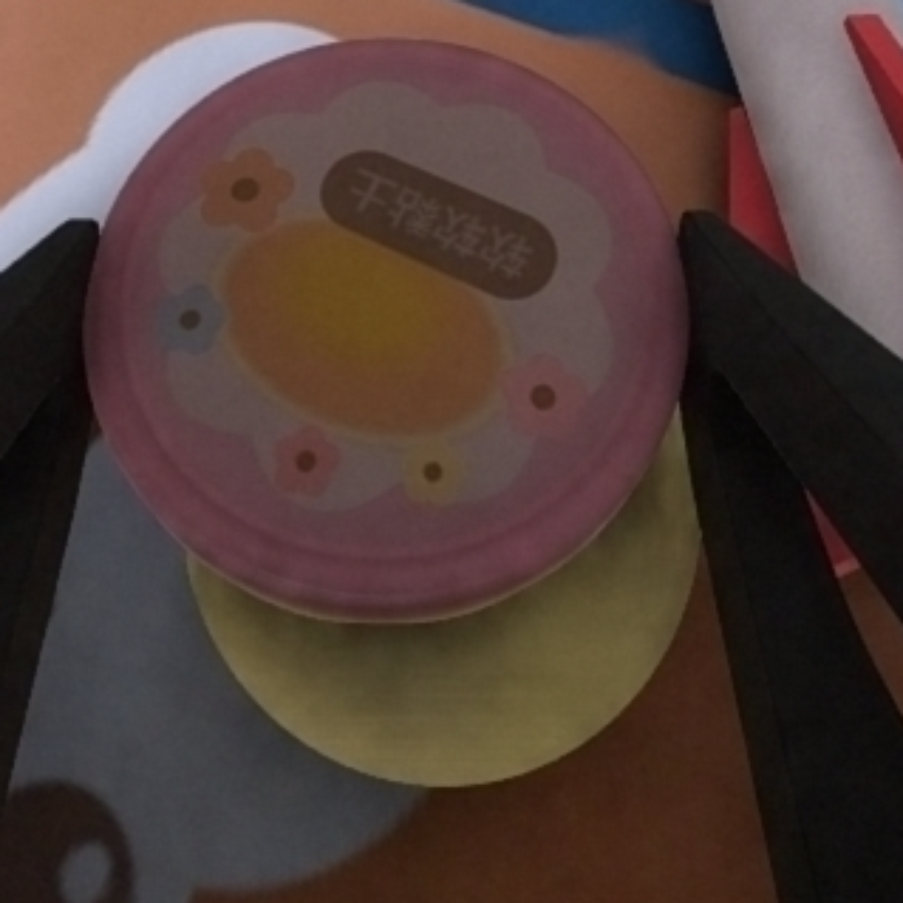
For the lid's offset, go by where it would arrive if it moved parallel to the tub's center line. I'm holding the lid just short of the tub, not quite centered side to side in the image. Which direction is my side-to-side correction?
Rightward.
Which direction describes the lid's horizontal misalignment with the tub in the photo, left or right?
Left
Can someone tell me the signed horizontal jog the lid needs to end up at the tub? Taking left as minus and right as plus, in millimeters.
+5 mm
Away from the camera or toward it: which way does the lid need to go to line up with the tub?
toward
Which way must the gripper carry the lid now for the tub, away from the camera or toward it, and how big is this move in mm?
Toward the camera, 12 mm.
